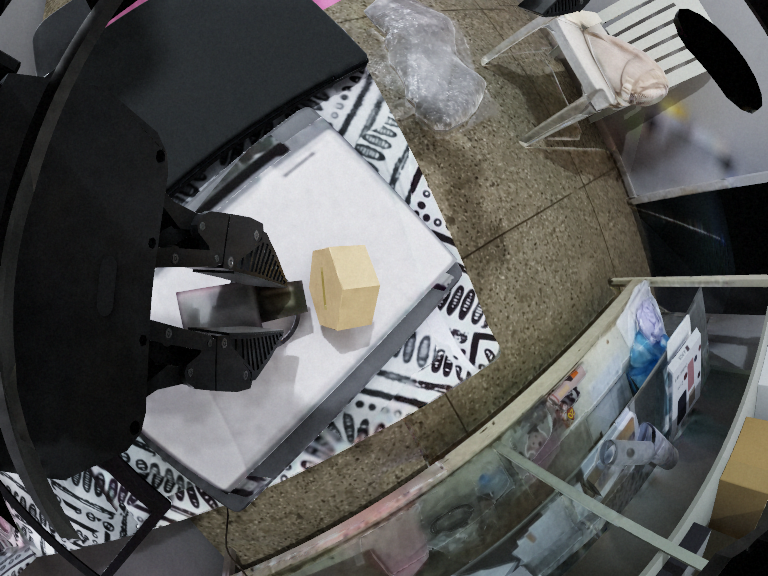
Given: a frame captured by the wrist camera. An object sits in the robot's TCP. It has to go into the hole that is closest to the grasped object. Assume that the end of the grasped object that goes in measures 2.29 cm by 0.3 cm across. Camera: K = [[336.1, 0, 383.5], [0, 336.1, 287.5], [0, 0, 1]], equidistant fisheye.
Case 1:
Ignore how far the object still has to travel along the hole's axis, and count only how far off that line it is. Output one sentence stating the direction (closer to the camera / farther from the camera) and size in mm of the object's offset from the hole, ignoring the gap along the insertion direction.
The object is 5.4 mm farther from the camera.
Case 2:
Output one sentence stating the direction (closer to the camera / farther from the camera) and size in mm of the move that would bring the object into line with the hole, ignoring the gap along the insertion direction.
Move it 5.4 mm closer to the camera.
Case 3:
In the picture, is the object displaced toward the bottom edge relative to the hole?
Yes
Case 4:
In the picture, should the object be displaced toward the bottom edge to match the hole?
No
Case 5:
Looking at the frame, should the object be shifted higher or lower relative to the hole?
Higher
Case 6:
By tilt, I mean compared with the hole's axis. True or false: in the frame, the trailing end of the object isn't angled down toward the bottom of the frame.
False
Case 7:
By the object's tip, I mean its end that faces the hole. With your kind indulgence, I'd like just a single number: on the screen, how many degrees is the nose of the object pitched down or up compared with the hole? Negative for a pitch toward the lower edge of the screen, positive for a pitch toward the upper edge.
+3°
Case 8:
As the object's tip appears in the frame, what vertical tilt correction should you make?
Tip tilted down
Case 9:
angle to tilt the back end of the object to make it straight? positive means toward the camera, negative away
-7°
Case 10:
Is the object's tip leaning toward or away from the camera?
It's leaning away from the camera.
